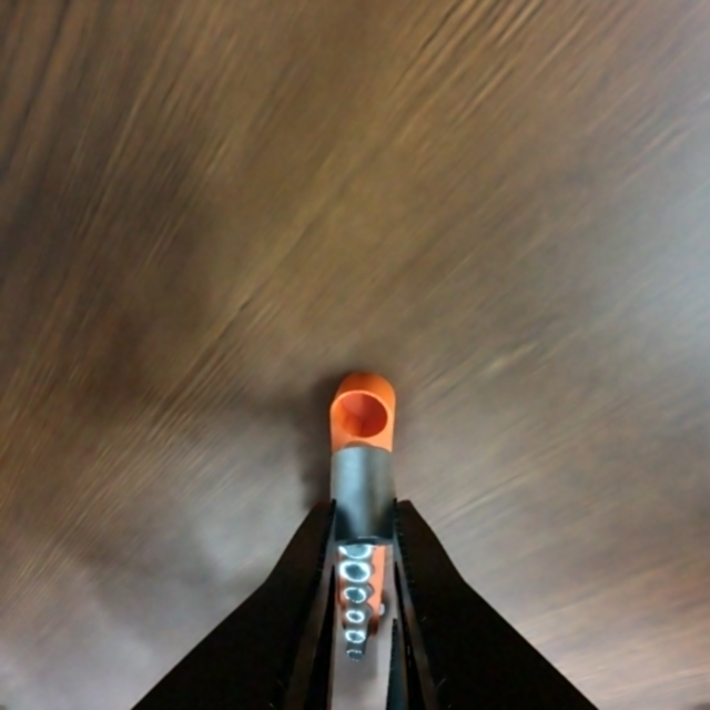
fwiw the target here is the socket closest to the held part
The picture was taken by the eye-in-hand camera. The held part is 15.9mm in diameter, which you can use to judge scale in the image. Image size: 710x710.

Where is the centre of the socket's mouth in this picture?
(360,415)

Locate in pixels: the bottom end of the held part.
(362,455)

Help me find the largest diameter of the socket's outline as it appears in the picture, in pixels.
54 px

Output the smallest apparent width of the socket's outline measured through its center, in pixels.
43 px

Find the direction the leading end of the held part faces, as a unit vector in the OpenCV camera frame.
[-0.02, -0.84, 0.54]

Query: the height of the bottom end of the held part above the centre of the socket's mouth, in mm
18 mm

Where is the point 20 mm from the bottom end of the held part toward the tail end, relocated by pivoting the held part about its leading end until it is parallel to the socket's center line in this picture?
(347,518)

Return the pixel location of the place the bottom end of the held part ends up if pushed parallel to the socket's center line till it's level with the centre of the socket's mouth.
(372,415)

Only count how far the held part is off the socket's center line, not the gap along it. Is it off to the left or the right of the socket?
right

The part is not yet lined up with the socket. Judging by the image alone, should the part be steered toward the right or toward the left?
Toward the left

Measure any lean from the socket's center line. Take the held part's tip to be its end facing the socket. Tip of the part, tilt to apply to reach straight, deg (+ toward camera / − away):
-29°

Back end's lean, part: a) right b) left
a

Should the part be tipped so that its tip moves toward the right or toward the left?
Its tip should move toward the right.
